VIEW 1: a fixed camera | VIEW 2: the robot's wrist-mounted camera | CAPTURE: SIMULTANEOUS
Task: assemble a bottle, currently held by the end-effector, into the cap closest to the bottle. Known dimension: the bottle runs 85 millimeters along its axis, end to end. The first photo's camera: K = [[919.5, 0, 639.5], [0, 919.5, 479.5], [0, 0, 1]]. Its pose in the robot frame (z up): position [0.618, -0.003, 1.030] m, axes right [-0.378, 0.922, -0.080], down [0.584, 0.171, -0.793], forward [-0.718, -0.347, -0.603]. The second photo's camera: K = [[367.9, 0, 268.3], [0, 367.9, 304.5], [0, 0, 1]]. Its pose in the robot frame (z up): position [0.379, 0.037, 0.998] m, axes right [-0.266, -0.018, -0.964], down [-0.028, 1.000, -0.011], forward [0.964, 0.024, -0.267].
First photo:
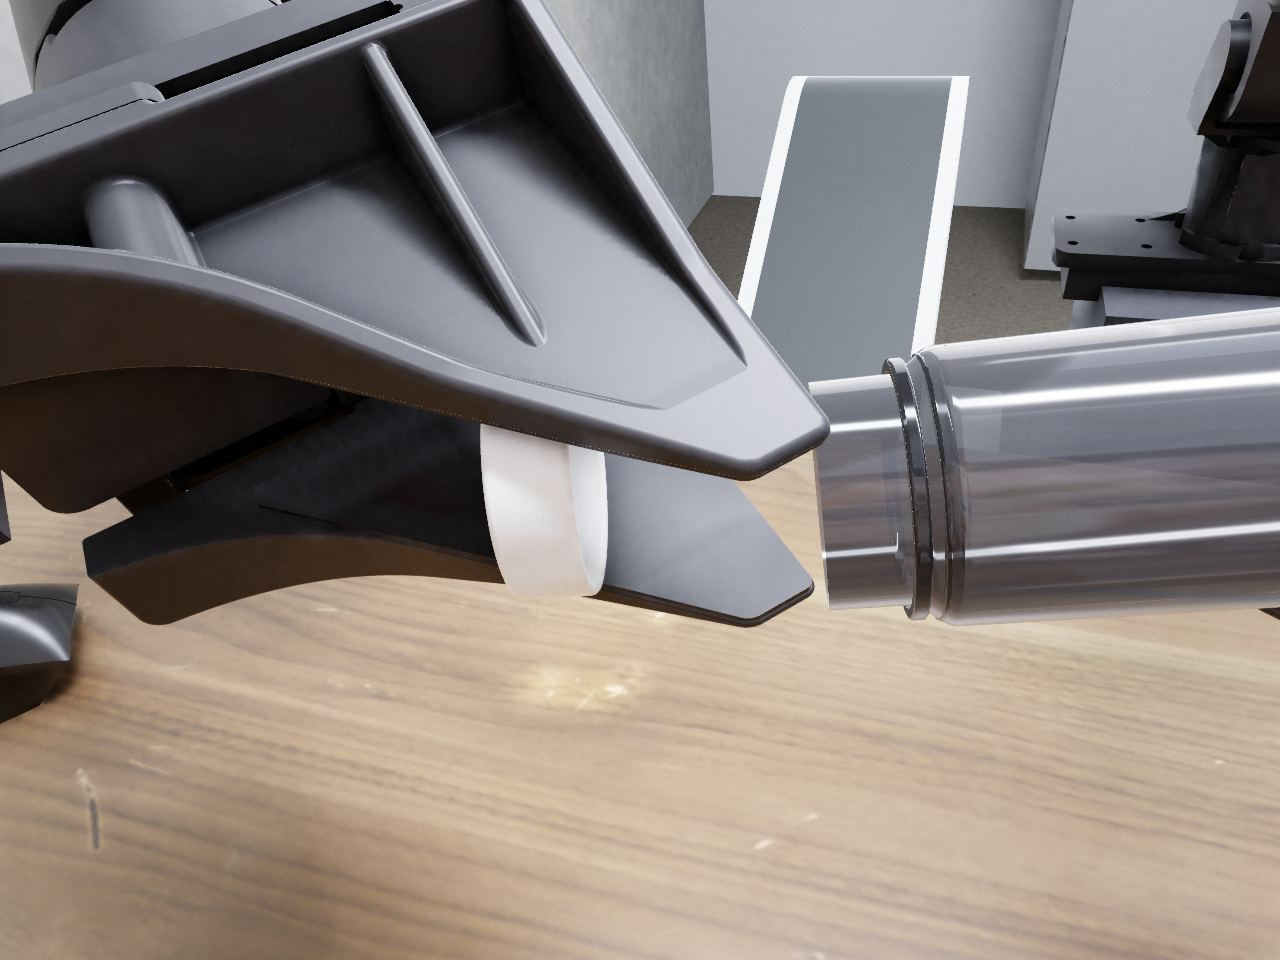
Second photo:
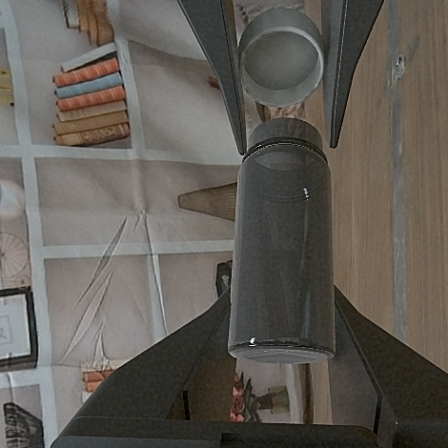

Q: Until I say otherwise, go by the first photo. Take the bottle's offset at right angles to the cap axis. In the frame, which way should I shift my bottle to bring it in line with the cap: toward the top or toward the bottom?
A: top

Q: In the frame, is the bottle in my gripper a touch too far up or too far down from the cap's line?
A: down

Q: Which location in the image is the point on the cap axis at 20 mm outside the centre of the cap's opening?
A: [731, 457]

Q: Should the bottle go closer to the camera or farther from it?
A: Farther

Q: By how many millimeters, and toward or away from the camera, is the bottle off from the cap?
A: 4.8 mm toward the camera.

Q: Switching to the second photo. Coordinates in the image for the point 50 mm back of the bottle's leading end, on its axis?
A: [282, 260]

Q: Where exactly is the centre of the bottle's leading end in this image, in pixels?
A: [284, 146]

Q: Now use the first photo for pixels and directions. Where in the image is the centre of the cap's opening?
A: [589, 468]

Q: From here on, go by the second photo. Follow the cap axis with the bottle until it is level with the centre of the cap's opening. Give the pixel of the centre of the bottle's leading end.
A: [280, 89]

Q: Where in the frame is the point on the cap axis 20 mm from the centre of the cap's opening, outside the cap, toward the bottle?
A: [284, 109]

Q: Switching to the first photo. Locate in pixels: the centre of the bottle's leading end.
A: [818, 495]

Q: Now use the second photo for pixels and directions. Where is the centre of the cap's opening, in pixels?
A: [281, 72]

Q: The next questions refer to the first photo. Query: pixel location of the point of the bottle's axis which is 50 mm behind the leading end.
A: [1229, 461]

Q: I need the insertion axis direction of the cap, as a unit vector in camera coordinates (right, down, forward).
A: [-0.99, 0.08, 0.09]

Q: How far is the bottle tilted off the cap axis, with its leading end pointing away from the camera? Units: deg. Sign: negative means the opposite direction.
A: +5

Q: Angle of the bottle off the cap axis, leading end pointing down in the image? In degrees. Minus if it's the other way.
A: +1

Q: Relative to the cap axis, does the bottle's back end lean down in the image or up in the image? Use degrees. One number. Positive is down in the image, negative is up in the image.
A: -1

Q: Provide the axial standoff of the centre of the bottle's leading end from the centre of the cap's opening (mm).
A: 31.0 mm

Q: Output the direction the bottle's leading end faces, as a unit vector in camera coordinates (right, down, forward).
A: [-0.98, 0.09, 0.17]

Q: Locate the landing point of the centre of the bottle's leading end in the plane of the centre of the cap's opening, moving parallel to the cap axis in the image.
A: [587, 513]
